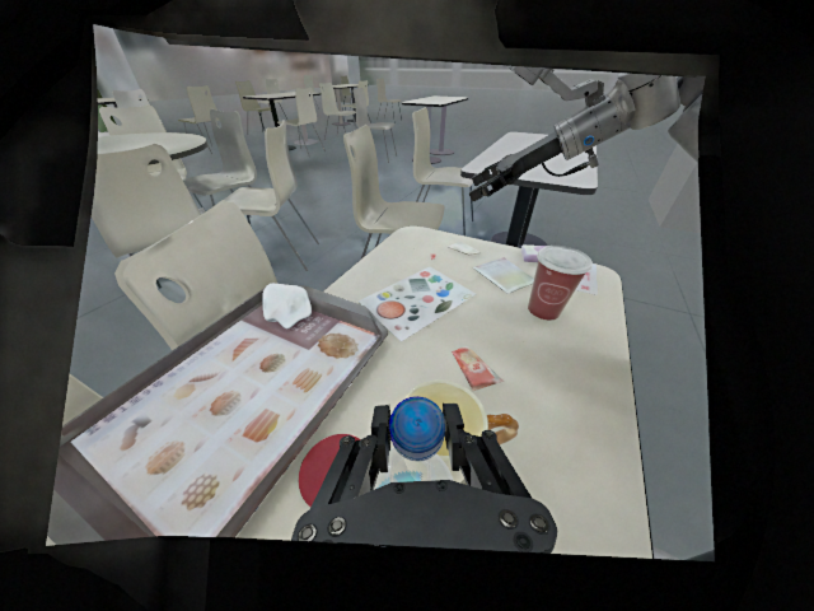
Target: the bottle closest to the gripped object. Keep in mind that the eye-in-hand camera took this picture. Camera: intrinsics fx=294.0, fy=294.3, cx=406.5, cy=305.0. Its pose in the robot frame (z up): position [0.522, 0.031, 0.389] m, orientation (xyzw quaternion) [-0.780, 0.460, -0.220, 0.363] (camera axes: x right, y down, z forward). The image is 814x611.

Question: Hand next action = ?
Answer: Tilt the gripped object's tail end 9° away from the viewer, pivoting on its leading end. Shift the gripped object 2.8 mm to the left and 12.3 mm toward the viewer. Then slide it straight on.
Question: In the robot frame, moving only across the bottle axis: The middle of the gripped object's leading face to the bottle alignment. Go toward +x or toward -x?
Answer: -x
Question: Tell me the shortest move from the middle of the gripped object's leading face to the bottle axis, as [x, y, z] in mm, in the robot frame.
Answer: [-12.4, -2.6, 0.0]
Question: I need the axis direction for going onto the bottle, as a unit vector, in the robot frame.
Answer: [0.00, 0.00, -1.00]
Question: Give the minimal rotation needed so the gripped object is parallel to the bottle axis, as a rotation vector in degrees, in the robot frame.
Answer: [-2, 8, 0]
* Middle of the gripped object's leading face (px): [417, 432]
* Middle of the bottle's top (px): [410, 467]
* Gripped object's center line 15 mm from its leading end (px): [417, 423]
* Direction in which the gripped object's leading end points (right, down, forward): [0.02, 0.67, 0.75]
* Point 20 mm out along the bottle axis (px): [411, 452]
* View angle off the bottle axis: 21°
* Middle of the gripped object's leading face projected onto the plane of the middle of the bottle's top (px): [416, 446]
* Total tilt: 9°
